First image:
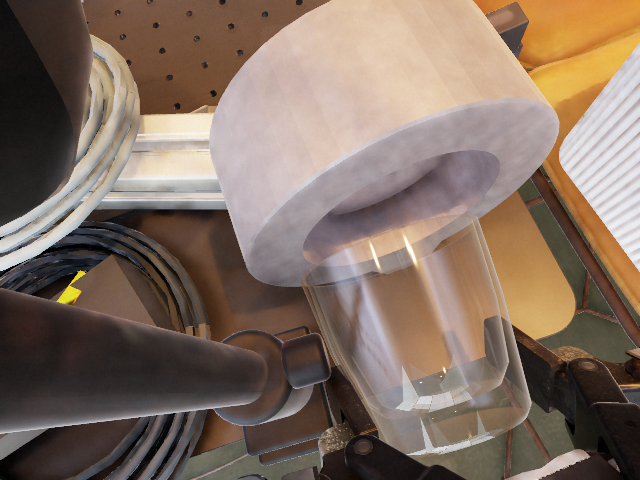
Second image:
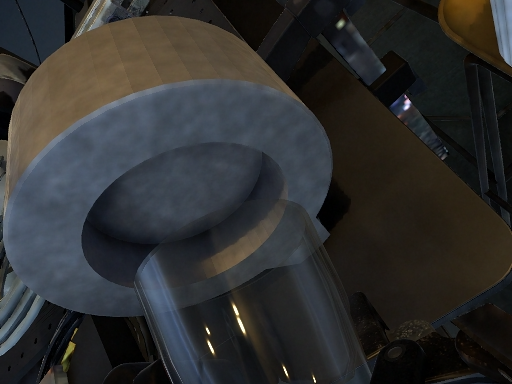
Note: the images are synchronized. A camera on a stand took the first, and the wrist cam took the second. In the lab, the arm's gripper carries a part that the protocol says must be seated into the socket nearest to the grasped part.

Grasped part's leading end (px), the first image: [388, 255]
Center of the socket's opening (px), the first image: [400, 217]
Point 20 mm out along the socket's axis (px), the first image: [423, 264]
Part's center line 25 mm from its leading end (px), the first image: [409, 312]
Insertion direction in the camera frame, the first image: [-0.35, -0.86, 0.36]
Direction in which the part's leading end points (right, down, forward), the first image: [-0.30, -0.91, 0.28]
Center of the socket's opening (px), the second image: [195, 227]
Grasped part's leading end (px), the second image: [228, 259]
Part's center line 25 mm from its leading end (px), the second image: [252, 314]
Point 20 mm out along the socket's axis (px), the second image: [212, 269]
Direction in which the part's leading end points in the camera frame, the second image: [-0.40, -0.74, 0.54]
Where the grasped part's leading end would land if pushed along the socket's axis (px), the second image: [223, 249]
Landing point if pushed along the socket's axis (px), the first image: [382, 244]
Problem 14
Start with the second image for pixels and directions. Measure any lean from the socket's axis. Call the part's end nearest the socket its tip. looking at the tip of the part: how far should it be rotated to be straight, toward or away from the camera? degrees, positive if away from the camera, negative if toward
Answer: +6°
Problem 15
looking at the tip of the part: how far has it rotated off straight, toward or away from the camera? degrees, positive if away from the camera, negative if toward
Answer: -6°
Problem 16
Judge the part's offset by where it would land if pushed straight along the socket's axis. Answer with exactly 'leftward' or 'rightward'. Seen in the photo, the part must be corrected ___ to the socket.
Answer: leftward
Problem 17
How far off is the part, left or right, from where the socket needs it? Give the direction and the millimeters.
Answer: 6.9 mm right
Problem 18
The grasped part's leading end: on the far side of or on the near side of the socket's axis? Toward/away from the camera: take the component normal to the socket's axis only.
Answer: Far side
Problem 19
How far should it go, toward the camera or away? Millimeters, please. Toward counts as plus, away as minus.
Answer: +22.0 mm
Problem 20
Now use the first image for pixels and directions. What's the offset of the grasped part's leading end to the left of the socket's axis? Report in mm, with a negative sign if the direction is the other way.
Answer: 10.7
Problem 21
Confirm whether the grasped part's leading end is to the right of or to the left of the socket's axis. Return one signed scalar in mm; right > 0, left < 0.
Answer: -10.7
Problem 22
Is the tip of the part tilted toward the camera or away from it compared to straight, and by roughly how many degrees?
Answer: Toward the camera, 4°
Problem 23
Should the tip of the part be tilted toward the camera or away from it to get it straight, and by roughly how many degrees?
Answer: Away from the camera, 4°
